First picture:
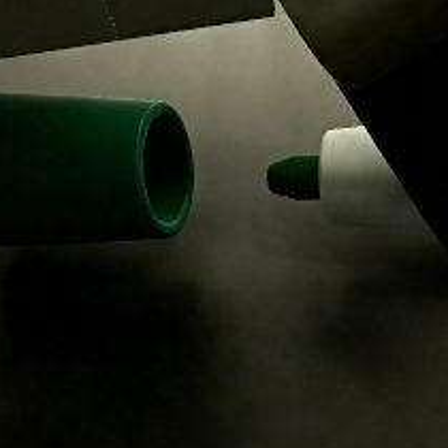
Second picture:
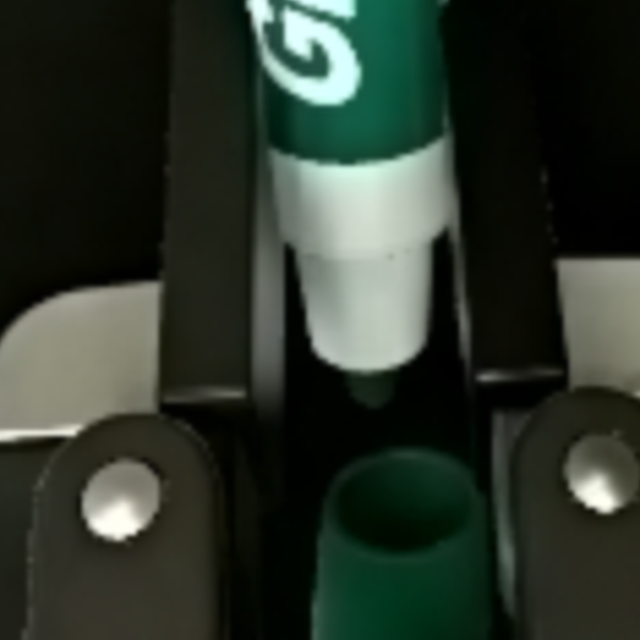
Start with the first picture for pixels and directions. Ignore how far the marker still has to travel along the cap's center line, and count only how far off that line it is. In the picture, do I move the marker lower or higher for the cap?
Move it higher in the picture.

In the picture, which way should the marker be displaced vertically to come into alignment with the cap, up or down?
Up

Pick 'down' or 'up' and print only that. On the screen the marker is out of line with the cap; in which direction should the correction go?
up

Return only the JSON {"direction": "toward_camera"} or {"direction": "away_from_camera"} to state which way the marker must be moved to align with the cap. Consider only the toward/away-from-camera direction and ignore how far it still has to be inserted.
{"direction": "toward_camera"}

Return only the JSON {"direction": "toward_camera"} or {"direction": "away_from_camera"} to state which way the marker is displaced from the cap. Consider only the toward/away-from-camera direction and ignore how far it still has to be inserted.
{"direction": "away_from_camera"}

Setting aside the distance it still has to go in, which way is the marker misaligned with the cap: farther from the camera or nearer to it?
Farther
